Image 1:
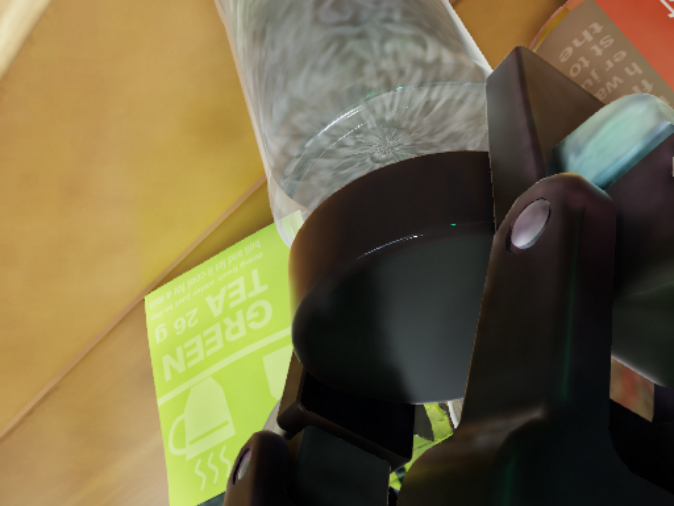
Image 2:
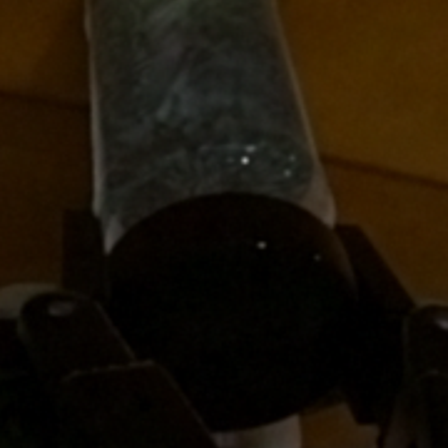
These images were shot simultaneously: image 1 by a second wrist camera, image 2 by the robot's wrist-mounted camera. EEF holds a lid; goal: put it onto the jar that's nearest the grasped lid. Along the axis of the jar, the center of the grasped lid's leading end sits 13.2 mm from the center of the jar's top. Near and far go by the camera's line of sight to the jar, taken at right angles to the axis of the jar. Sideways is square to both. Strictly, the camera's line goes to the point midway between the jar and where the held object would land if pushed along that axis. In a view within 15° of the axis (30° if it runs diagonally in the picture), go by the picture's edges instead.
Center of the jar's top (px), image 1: [408, 196]
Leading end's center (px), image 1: [434, 261]
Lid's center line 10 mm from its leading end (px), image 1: [447, 316]
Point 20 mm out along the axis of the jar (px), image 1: [453, 297]
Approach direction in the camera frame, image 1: [-0.26, -0.79, 0.56]
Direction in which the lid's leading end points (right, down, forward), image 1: [-0.08, -0.77, 0.63]
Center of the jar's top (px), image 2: [216, 237]
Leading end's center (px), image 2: [223, 295]
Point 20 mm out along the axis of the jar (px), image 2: [229, 329]
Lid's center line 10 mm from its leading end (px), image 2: [229, 337]
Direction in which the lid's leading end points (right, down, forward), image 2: [-0.01, -0.67, 0.75]
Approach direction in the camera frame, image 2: [-0.04, -0.80, 0.60]
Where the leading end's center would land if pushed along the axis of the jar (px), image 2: [214, 236]
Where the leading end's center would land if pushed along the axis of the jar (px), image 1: [406, 197]

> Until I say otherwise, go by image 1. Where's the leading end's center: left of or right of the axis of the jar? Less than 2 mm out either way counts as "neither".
neither

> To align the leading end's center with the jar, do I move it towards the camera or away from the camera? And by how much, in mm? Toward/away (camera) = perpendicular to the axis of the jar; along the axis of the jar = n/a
Towards, 0.1 mm

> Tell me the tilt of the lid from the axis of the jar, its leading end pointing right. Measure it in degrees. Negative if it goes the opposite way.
8

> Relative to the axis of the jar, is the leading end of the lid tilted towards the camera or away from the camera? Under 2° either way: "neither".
Away

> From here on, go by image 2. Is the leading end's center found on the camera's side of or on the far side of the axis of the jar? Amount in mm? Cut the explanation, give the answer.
Camera's side, 0.2 mm

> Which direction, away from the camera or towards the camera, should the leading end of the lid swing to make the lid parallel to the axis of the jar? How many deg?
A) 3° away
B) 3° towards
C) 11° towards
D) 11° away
C
